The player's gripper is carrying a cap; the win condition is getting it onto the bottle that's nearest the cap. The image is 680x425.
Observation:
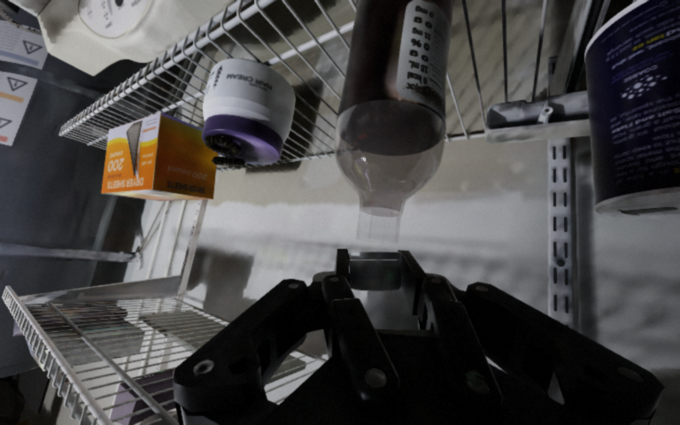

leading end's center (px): (375, 252)
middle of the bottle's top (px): (376, 241)
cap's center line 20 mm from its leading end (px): (375, 287)
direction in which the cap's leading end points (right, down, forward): [0.01, -0.98, 0.19]
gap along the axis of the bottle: 6.7 mm
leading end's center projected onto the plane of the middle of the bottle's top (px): (376, 241)
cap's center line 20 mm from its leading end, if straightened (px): (371, 287)
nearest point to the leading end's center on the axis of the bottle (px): (375, 252)
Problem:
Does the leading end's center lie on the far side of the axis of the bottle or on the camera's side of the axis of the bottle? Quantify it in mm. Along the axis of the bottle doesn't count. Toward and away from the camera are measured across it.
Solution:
Unclear from this view: somewhere between 4.0 mm to the camera's side and 24.0 mm to the far side. I'd look again from closer, or from another side.
